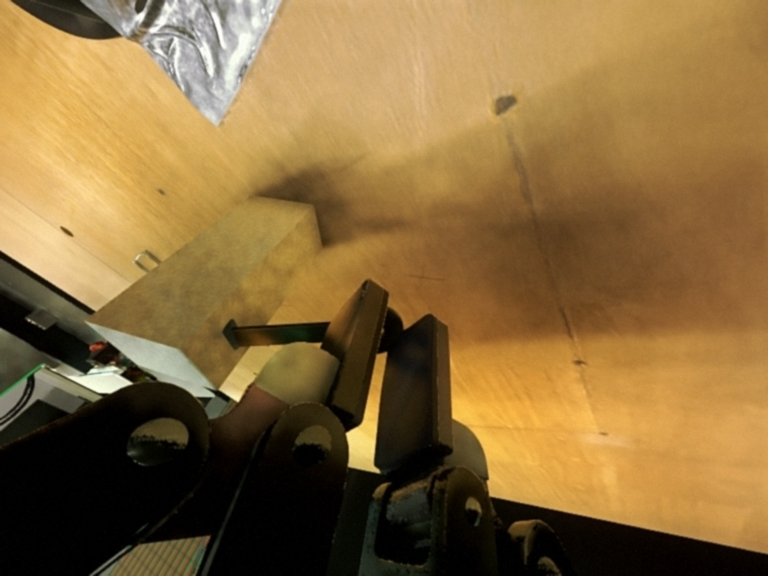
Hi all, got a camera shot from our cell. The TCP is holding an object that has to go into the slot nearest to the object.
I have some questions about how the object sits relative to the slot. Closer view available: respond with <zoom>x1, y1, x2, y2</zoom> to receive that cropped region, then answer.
<zoom>210, 260, 370, 420</zoom>
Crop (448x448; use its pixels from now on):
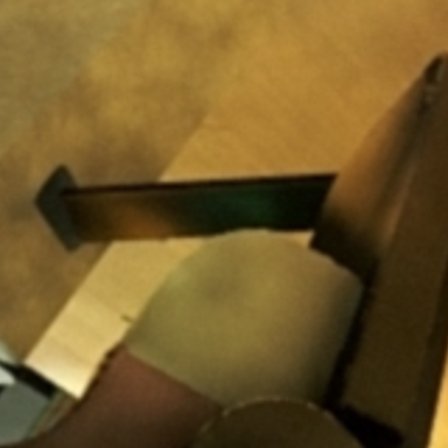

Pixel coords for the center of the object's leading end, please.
(67, 217)

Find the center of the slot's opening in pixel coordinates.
(67, 211)

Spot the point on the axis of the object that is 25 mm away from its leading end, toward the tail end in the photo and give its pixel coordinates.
(282, 206)

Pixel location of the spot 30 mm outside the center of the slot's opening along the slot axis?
(296, 273)

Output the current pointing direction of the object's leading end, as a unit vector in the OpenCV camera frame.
[-1.00, 0.05, 0.02]

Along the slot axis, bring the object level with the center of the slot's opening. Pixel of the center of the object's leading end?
(52, 213)

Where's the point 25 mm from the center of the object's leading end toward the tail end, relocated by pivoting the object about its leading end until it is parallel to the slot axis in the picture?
(262, 270)

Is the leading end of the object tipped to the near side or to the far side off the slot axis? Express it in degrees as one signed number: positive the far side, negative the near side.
-6

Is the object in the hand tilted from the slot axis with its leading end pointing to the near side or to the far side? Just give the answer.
Near side

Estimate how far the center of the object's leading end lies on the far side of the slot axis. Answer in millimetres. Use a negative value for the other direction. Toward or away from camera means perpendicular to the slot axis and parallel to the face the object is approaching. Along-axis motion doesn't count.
-2.3

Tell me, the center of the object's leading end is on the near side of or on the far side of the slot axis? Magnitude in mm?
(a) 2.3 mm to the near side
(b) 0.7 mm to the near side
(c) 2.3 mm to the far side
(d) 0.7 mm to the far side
a

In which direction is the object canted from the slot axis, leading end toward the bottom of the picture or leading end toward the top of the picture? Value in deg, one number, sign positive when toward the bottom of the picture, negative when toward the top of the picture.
17

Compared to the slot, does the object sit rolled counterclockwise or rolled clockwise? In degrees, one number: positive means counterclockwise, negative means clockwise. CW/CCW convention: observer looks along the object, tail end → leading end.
-13

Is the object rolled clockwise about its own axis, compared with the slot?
Yes
